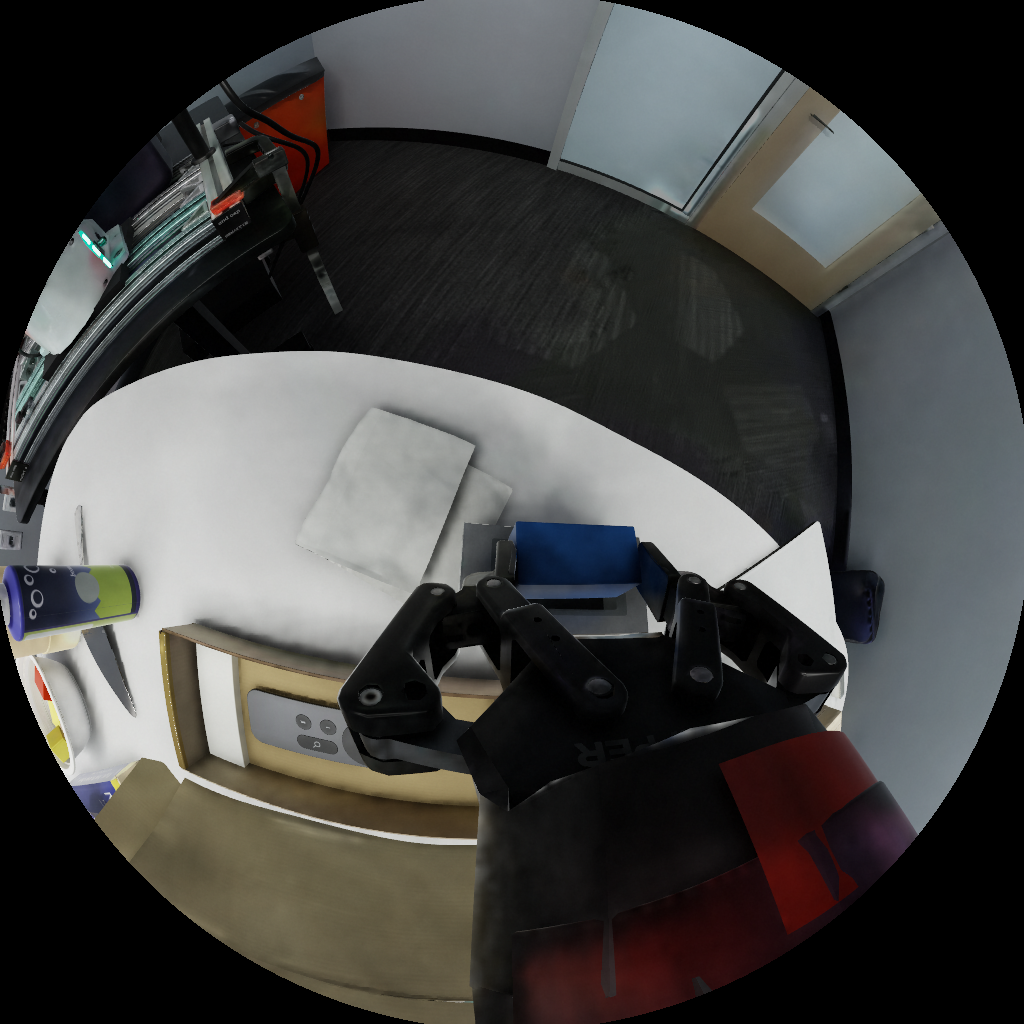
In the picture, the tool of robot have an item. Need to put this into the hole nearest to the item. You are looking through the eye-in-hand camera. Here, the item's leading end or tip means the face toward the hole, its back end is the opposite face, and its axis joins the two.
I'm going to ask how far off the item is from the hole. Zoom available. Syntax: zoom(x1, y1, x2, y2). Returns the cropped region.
zoom(470, 450, 700, 680)
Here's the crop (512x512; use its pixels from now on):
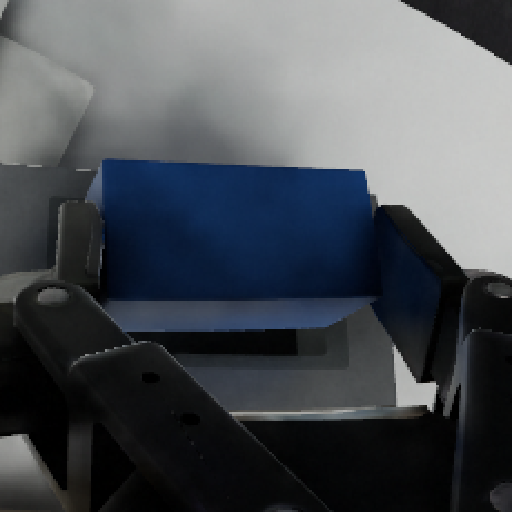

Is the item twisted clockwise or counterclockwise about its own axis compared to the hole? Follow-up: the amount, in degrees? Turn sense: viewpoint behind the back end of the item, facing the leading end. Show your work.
Across its leading end, its midline runs from (201, 212) to (210, 331)
Matched to the hole, that would run from (203, 213) to (207, 331)
So it's rolled about 3° counterclockwise
Answer: 3 deg counterclockwise

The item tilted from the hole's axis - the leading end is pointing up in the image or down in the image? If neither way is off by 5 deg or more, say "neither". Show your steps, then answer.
Leading end at (206, 271)
20 mm back along its center line: (235, 243)
If it were straight, that would be at (235, 244)
The difference has a component of 0.6 px up in the image
At about 4.55 px/mm, that's 0.6 / 4.55 = 0.1 mm
Its back end leans asin(0.1 / 20) = 0° that way
Answer: neither
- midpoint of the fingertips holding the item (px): (230, 234)
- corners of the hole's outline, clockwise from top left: (74, 210), (317, 228), (327, 355), (70, 348)
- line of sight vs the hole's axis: 24 deg
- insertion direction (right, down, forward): [-0.18, 0.43, 0.89]
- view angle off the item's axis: 25 deg
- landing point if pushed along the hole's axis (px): (196, 279)
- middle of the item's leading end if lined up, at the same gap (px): (213, 278)
